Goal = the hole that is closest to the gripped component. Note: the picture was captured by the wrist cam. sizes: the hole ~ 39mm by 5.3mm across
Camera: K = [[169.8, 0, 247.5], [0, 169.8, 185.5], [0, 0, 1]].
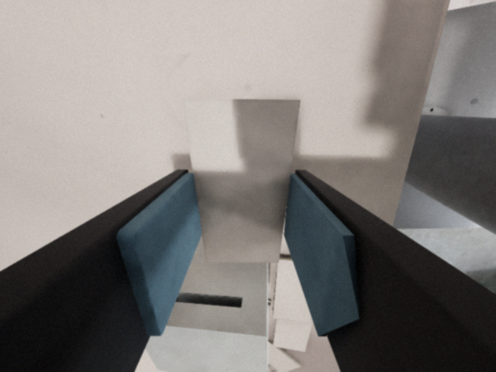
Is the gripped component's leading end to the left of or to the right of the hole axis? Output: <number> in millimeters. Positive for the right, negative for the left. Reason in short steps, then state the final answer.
Leading end at (242, 260), hole at (206, 299)
Gap along the axis ≈ 24.0 mm
Pushed straight in, it lands at (245, 291)
Its miss has a component of 39.9 px to the right
Scale that way ≈ 1.88 px/mm
Offset = 39.9 / 1.88 = 21.2 mm
So: 21.2
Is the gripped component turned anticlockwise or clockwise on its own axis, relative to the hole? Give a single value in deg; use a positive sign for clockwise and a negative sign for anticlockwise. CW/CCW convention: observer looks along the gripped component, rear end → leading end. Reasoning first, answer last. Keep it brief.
Across its leading end, its midline runs from (206, 260) to (278, 260)
Matched to the hole, that would run from (207, 257) to (278, 264)
So it's rolled about 7° anticlockwise
So: -7
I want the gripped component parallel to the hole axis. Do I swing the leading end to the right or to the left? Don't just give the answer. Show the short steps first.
Leading end at (242, 260)
50 mm back along its center line: (242, 166)
If it were straight, that would be at (234, 164)
The difference has a component of 6.3 px to the right
At about 2.64 px/mm, that's 6.3 / 2.64 = 2.4 mm
Its rear end leans asin(2.4 / 50) = 3° that way, so its leading end points to the left
So: right
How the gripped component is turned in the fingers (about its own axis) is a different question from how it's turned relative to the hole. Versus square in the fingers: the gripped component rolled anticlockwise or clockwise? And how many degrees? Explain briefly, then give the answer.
Across its leading end, its midline runs from (206, 260) to (278, 260)
Square in the fingers, that would run from (206, 260) to (278, 260)
So it's rolled about 0°
So: 0°
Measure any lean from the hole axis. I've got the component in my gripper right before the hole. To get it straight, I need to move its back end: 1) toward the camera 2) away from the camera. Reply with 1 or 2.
2
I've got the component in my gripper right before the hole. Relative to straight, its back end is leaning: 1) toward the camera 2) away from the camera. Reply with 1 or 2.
1
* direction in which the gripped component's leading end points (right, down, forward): [-0.01, 0.89, 0.45]
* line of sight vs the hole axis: 35°
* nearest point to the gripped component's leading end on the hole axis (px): (198, 268)
